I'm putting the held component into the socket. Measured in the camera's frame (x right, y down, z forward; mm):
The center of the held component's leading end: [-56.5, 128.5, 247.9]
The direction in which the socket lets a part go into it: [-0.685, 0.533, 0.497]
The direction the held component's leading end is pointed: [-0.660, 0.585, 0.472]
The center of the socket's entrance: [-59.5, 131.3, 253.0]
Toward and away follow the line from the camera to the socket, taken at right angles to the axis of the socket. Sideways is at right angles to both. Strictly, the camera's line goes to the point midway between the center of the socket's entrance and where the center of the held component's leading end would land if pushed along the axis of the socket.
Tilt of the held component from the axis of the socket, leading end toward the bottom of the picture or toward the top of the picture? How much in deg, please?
down, 4°
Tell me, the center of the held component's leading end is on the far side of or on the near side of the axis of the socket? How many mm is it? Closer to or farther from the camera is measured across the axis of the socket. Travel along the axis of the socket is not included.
near side, 2.4 mm
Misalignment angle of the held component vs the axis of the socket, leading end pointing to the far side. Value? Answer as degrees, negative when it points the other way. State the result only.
0
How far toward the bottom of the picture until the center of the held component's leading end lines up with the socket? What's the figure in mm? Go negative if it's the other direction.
-0.7
